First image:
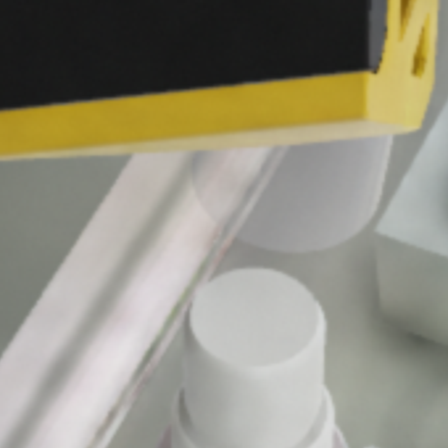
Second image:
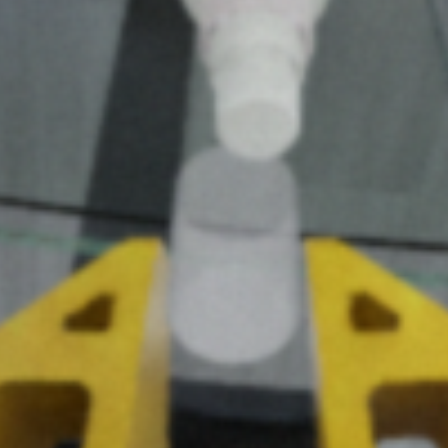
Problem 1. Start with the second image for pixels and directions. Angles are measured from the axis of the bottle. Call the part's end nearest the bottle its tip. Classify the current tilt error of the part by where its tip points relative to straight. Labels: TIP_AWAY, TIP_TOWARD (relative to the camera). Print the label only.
TIP_AWAY
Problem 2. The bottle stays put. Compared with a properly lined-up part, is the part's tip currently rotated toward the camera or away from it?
The tip is rotated 6° away from the camera.
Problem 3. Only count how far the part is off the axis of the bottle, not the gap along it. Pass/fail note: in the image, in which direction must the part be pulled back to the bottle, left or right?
Right
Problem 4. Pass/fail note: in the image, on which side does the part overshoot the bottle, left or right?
Left
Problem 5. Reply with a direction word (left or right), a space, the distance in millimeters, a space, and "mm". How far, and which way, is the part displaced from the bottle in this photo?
left 2.7 mm
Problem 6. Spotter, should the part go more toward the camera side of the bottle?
No
